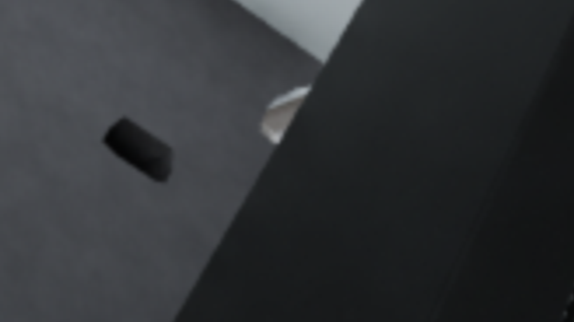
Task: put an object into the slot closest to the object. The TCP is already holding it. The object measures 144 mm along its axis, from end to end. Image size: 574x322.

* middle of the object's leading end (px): (285, 130)
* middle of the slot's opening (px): (140, 149)
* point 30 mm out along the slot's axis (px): (252, 104)
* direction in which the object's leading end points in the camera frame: [-0.55, 0.36, 0.75]
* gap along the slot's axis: 35 mm
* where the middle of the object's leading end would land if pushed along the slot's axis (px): (148, 177)
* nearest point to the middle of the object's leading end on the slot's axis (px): (274, 95)

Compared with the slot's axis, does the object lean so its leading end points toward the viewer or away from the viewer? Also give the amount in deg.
Hard to tell from this view: somewhere between 29 degrees toward and 1 degree away. I'd look again from closer, or from another side.
